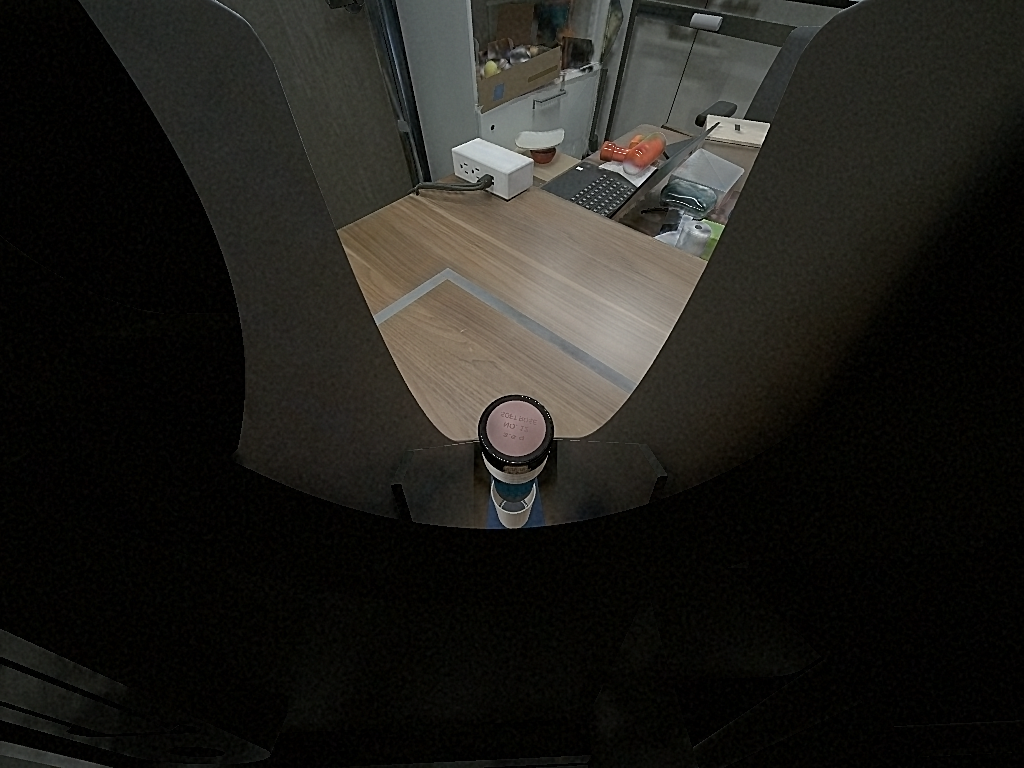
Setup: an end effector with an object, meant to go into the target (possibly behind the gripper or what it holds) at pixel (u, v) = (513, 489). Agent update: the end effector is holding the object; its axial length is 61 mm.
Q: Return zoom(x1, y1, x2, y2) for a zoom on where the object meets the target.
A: zoom(470, 420, 580, 530)
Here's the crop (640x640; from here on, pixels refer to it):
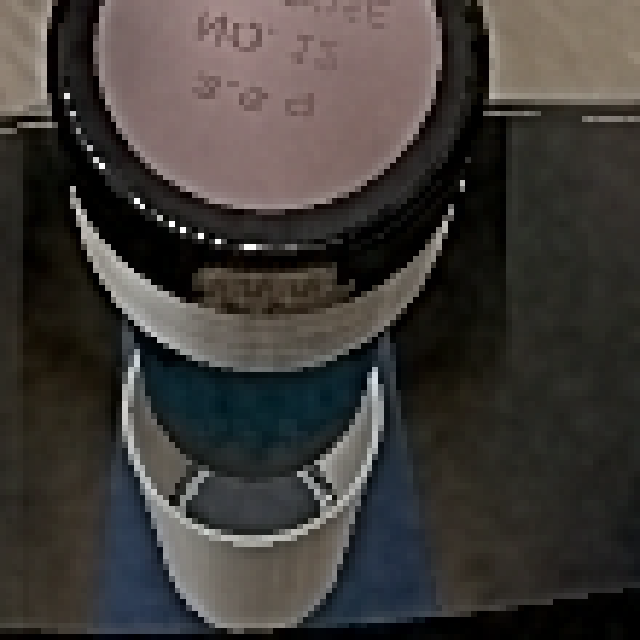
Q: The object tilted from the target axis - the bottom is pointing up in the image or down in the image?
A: up
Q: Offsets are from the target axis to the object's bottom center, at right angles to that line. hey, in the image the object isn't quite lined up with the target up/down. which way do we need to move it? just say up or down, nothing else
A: down
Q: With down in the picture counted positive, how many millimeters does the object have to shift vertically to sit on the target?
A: 1.6 mm
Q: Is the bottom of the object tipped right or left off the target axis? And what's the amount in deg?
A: left, 1°
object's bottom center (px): (254, 363)
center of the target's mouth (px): (252, 405)
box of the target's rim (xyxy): [130, 284, 373, 535]
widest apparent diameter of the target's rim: 253 px
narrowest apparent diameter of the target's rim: 242 px
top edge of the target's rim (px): (252, 283)
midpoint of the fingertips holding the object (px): (236, 164)
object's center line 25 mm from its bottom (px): (258, 269)
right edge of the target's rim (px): (375, 405)
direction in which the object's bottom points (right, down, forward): [0.00, 0.50, 0.87]
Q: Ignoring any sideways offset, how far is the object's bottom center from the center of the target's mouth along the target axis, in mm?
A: Unclear when looking along the axis: about 0 to 15 mm. A side view would help.
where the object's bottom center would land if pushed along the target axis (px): (255, 383)
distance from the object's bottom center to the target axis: 1.6 mm
